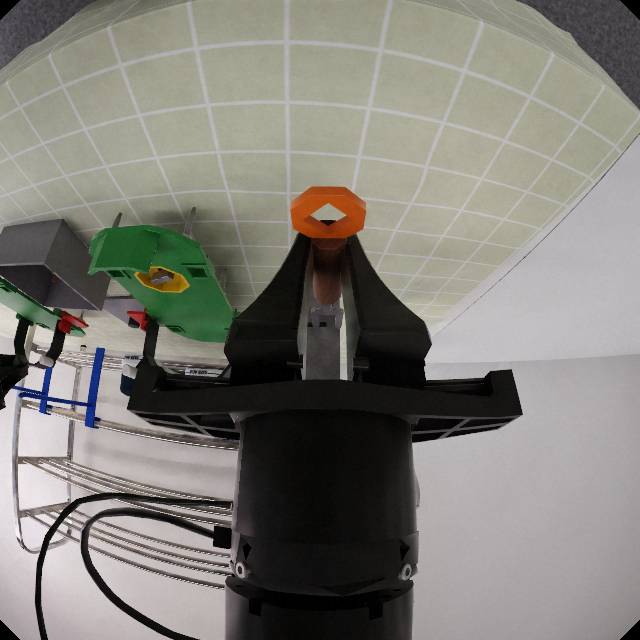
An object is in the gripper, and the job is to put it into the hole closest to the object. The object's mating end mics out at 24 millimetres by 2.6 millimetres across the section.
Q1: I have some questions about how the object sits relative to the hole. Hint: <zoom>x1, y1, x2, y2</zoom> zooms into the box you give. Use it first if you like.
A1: <zoom>280, 250, 390, 360</zoom>
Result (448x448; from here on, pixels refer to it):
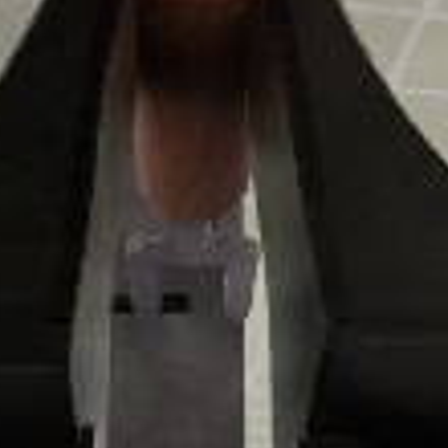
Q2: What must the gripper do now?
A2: Move the object 13.0 mm to the left and 5.5 mm away from the viewer. Then push it straight in.
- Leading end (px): [192, 317]
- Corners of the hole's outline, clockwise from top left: [69, 294], [188, 294], [188, 312], [69, 312]
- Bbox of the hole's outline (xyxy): [69, 294, 188, 312]
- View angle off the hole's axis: 20°
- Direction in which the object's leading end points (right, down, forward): [0.02, 0.33, 0.94]
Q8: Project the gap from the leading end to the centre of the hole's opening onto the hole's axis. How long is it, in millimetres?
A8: Can't tell exactly from this far: roughly 0 to 8 mm. A closer look would settle it.
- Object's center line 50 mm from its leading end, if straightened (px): [187, 224]
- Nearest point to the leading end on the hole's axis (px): [128, 301]
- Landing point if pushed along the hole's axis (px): [192, 319]
